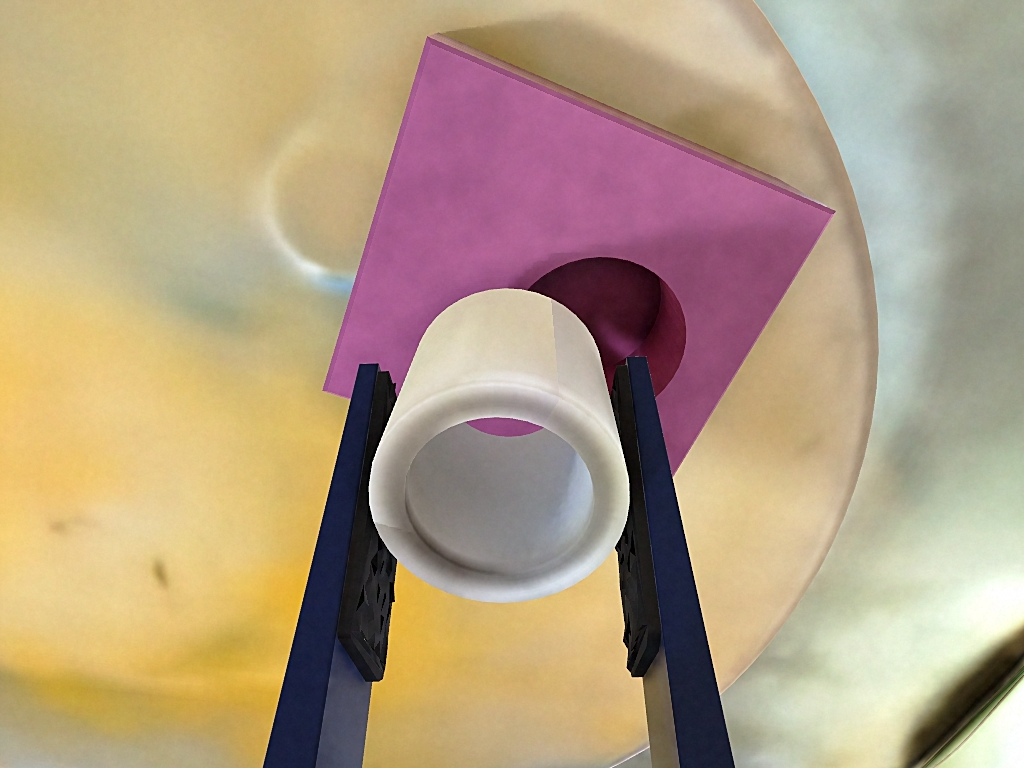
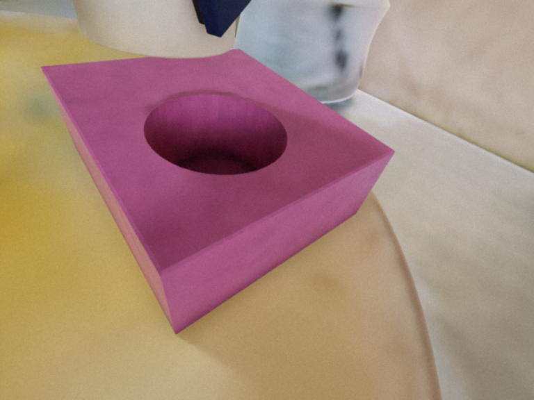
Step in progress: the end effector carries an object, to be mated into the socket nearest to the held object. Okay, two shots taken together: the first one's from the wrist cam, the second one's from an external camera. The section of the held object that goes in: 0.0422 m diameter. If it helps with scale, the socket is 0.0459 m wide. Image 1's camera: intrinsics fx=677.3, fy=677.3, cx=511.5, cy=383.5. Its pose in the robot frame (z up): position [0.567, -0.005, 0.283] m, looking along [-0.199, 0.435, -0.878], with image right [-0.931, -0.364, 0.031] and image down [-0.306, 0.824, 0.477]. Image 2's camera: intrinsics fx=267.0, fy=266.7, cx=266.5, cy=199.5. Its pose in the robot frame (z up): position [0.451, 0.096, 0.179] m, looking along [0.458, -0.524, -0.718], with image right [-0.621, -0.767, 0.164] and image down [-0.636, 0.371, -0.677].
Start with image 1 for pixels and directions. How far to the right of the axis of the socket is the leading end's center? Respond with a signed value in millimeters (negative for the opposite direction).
-21.9
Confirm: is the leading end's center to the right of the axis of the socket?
no
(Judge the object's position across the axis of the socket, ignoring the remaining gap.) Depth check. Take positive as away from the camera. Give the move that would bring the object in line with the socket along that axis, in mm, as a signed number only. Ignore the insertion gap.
+6.3
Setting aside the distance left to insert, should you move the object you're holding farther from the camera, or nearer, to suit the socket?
Farther
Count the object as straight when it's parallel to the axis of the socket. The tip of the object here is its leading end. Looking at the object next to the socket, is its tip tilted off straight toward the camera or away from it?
Its tip is tilted off away from the camera.
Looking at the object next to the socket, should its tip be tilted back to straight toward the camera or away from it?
Its tip should be tilted back toward the camera.
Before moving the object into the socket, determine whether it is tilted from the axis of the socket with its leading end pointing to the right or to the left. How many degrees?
right, 2.5°
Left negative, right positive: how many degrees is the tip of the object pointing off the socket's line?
2.5°
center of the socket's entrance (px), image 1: [595, 344]
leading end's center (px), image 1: [507, 377]
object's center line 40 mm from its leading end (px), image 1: [500, 476]
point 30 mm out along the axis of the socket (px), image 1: [615, 404]
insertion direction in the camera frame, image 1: [-0.03, -0.48, 0.88]
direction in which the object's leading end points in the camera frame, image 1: [0.02, -0.43, 0.90]
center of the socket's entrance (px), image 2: [219, 128]
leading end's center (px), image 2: [163, 36]
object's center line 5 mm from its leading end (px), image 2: [161, 16]
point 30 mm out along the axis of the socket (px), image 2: [223, 23]
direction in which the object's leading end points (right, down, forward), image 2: [-0.14, 0.73, 0.67]
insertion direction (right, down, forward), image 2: [-0.16, 0.68, 0.72]
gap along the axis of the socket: 20.4 mm
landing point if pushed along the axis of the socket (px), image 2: [170, 100]
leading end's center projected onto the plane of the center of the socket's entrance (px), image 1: [505, 339]
